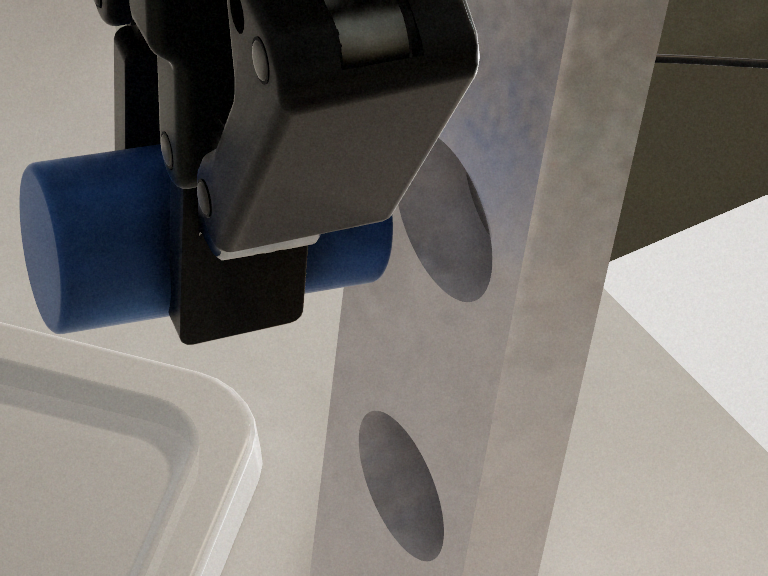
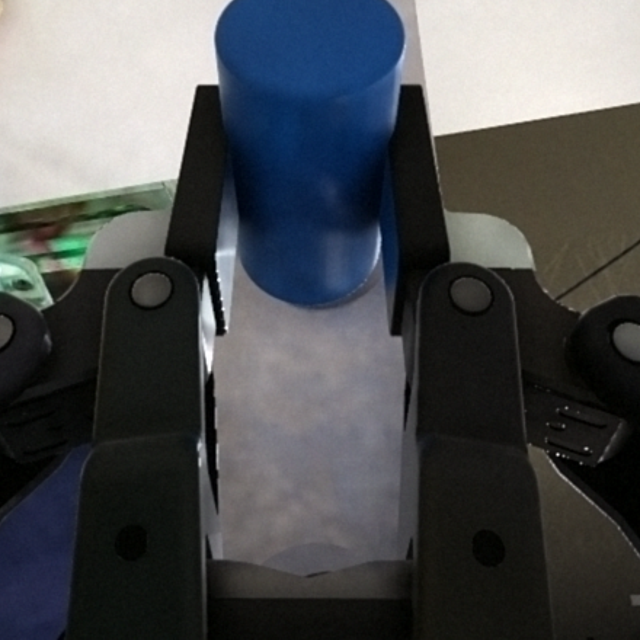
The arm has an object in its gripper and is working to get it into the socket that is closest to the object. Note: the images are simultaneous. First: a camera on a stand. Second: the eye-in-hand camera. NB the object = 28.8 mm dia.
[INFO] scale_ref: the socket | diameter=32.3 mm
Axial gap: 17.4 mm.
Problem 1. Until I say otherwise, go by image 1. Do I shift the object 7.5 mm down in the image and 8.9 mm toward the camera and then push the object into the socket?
Not yet. That move goes the wrong way. Swing the object's rear end 10 deg down in the image and 5 deg toward the camera, pivoting on its leading end. Shift the object 7.5 mm down in the image and 8.9 mm away from the camera. Then push it straight in.
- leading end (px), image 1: (364, 199)
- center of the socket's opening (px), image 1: (442, 216)
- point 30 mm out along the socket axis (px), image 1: (297, 269)
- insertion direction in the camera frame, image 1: [0.85, -0.32, 0.42]
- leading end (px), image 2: (308, 243)
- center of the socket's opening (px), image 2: (323, 247)
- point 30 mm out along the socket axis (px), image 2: (297, 160)
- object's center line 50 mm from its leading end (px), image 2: (309, 63)
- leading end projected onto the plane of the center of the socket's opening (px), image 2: (323, 291)
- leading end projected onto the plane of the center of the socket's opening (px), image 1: (449, 169)
